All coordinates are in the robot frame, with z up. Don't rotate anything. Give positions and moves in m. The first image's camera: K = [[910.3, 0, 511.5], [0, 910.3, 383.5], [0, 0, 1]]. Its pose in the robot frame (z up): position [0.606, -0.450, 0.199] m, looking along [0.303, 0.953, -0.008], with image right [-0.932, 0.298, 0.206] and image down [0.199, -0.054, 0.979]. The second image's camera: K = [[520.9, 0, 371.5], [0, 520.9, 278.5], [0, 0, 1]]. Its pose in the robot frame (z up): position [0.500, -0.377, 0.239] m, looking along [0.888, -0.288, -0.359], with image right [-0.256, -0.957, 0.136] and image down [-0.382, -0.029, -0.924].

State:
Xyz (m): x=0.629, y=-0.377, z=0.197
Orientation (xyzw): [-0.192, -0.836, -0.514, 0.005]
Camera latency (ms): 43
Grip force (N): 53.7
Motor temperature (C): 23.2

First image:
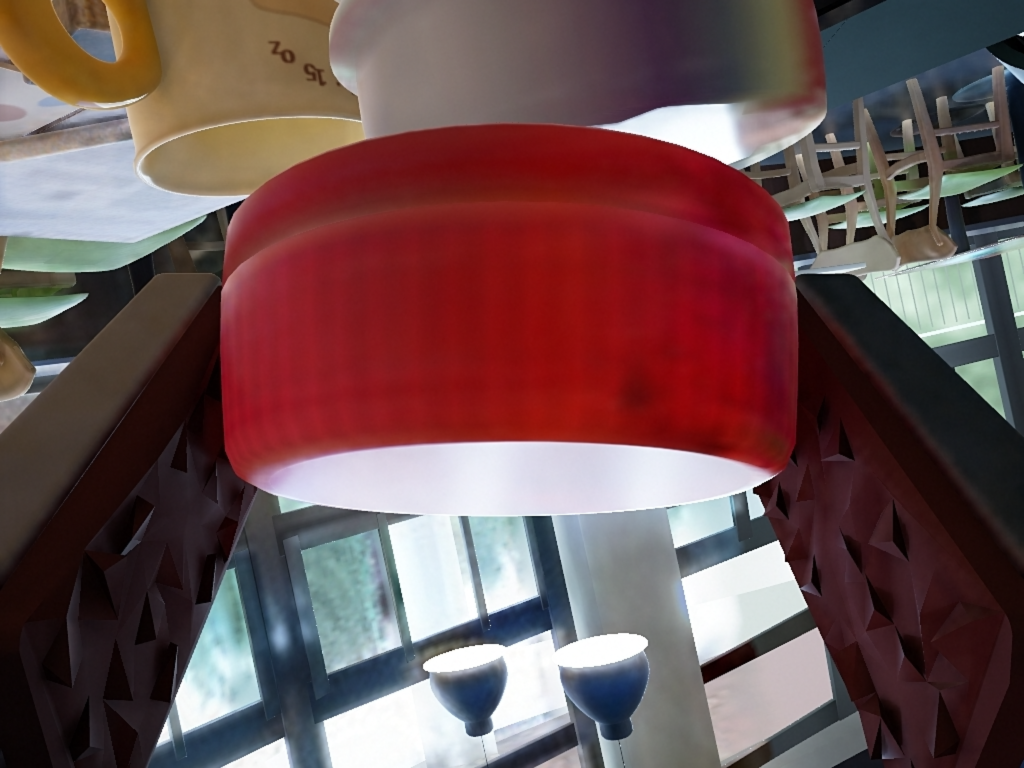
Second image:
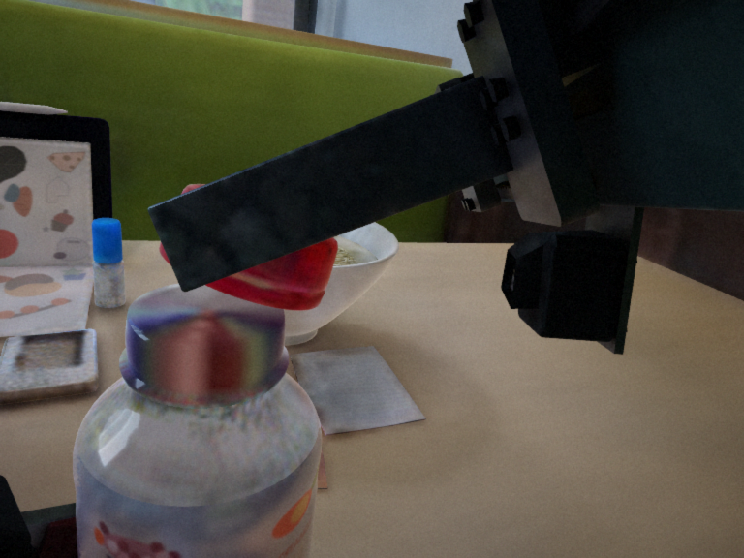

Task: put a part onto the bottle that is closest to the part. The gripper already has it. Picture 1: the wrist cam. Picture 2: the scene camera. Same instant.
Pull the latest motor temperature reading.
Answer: 23.2 C
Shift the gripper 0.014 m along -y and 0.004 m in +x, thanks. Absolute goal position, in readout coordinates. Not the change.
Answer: x=0.633, y=-0.391, z=0.197
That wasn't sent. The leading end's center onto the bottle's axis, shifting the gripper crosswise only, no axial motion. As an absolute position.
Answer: x=0.622, y=-0.369, z=0.197
